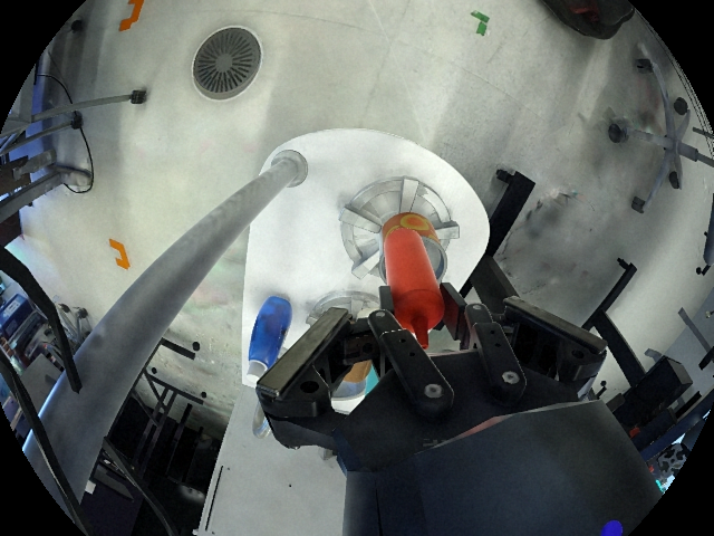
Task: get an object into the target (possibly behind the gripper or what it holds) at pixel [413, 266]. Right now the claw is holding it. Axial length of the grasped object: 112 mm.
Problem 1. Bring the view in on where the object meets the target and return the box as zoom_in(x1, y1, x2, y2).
zoom_in(270, 110, 530, 370)
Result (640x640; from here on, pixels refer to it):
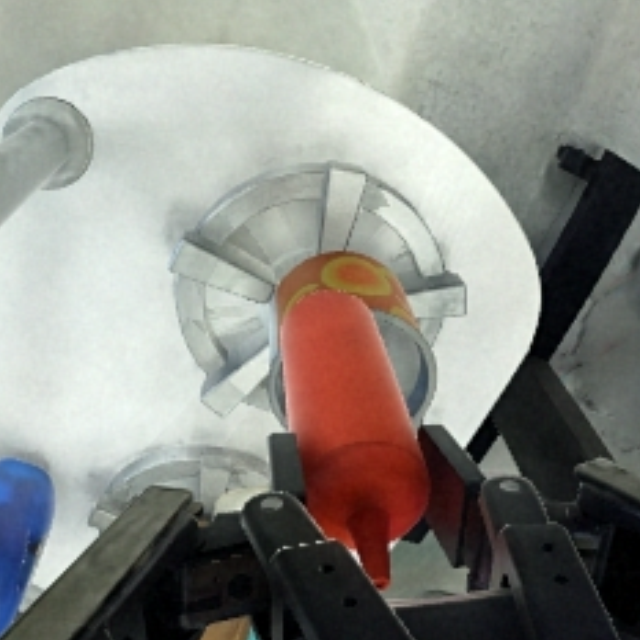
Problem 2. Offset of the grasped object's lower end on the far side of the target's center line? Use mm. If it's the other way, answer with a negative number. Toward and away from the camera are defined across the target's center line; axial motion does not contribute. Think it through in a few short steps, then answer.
Leading end at [327, 332], target at [353, 386]
Gap along the axis ≈ 2.6 mm
Pushed straight in, it lands at [327, 328]
Its miss has a component of 62.1 px to the near side
Scale that way ≈ 2.31 px/mm
Offset = 62.1 / 2.31 = 26.9 mm
Answer: -26.9
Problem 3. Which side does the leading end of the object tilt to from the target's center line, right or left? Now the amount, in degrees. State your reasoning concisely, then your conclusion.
Leading end at [327, 332]
50 mm back along its center line: [346, 416]
If it were straight, that would be at [345, 415]
The difference has a component of 1.0 px right
At about 3.42 px/mm, that's 1.0 / 3.42 = 0.3 mm
Its back end leans asin(0.3 / 50) = 0° that way
Answer: 0°
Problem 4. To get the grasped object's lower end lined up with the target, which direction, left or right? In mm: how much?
right, 4.7 mm
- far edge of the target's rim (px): [365, 444]
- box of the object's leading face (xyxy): [280, 288, 374, 372]
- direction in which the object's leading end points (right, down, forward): [0.04, -0.56, 0.83]
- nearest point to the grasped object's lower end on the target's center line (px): [354, 389]
